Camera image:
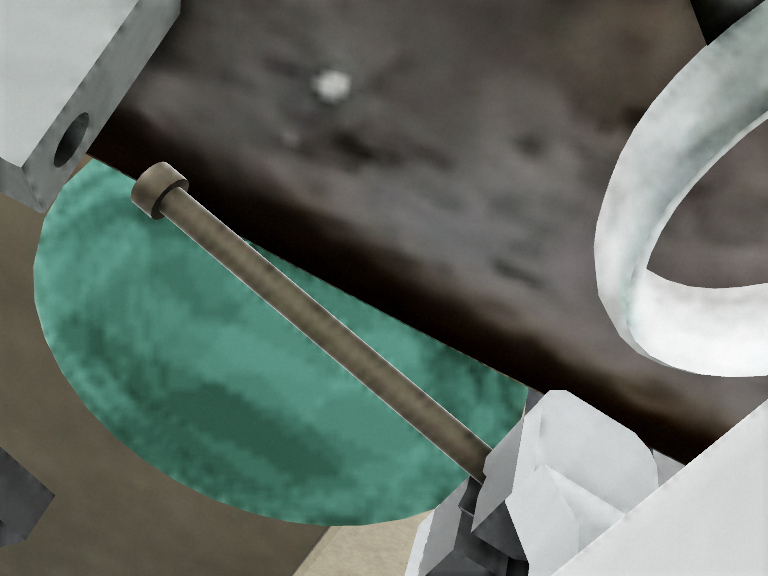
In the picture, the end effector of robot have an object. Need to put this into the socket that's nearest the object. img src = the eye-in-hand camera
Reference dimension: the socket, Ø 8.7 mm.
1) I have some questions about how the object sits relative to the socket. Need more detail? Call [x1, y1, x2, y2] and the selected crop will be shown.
[0, 40, 360, 400]
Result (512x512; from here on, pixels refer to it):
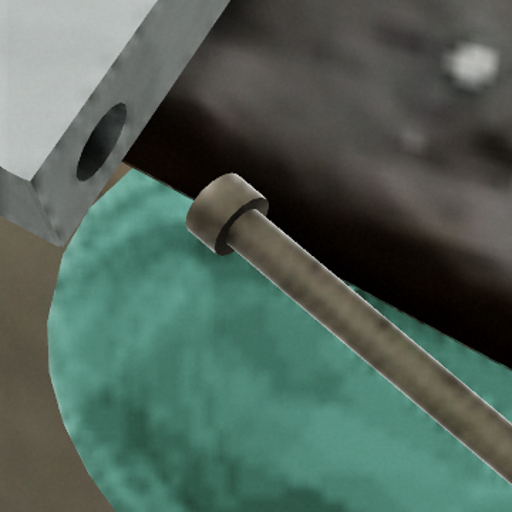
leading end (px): (213, 202)
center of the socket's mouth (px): (101, 142)
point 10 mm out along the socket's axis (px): (194, 193)
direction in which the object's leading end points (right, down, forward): [-0.77, -0.63, 0.12]
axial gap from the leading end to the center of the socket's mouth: 10 mm
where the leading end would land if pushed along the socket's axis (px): (125, 153)

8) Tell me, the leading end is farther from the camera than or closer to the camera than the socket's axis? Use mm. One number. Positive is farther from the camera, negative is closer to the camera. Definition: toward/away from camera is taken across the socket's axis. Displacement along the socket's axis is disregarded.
9

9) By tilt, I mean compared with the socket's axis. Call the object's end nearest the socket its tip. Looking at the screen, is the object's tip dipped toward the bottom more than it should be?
No

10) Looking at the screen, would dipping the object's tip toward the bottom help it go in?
Yes

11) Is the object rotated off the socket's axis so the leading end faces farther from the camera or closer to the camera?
farther

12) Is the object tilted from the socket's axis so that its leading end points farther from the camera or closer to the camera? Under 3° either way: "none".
farther
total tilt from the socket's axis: 18°
